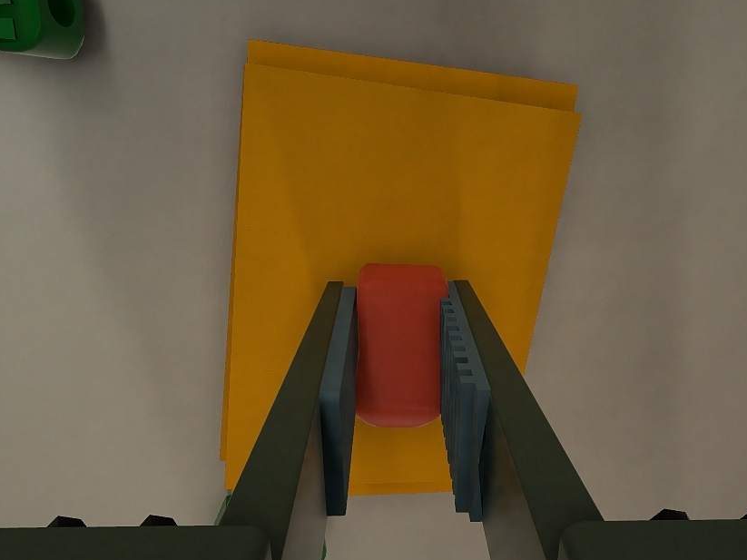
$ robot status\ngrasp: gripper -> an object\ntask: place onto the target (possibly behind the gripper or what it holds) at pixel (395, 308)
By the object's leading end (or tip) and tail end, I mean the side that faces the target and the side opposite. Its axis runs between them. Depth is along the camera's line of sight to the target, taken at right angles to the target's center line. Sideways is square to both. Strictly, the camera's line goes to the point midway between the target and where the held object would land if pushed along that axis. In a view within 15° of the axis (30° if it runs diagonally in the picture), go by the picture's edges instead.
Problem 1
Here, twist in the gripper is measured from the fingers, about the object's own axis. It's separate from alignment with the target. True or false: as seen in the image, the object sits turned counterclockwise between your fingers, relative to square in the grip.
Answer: False

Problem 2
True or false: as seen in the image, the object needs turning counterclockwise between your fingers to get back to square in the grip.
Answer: True

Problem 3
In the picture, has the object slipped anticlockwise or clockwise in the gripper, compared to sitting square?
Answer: clockwise

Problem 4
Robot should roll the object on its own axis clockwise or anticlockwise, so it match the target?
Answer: clockwise

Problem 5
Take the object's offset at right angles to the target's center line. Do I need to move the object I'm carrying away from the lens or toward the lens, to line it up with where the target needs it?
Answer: I need to move it toward the lens.

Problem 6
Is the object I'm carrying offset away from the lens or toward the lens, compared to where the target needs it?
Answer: It's offset away from the lens.

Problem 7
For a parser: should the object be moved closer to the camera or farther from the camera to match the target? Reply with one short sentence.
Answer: It should be moved closer to the camera.

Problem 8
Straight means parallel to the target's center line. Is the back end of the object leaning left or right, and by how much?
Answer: Left, 12.3°

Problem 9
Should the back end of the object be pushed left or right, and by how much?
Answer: Right, 12.3°

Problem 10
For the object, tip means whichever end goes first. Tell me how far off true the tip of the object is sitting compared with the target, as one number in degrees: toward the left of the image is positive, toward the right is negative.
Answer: -12.3°

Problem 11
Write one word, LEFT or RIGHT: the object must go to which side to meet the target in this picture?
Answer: RIGHT

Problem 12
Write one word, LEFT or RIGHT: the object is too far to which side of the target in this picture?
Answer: LEFT
